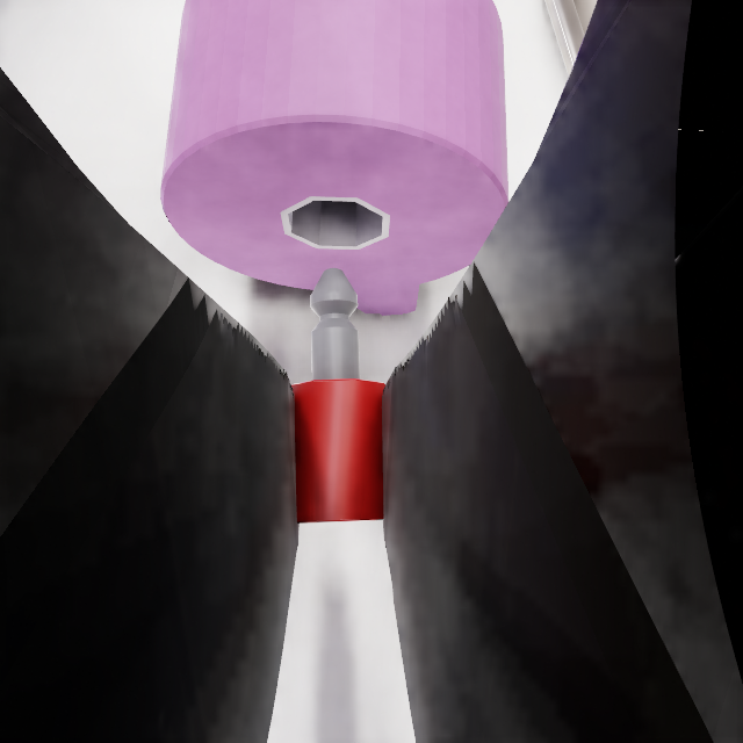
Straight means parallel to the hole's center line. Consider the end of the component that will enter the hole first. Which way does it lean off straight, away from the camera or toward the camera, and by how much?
Toward the camera, 7°

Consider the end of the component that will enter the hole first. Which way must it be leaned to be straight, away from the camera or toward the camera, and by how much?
Away from the camera, 7°

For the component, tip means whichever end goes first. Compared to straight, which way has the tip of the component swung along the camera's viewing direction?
Toward the camera

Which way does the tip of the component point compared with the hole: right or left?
Left

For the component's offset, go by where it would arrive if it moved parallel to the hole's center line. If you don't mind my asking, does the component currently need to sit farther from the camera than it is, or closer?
farther
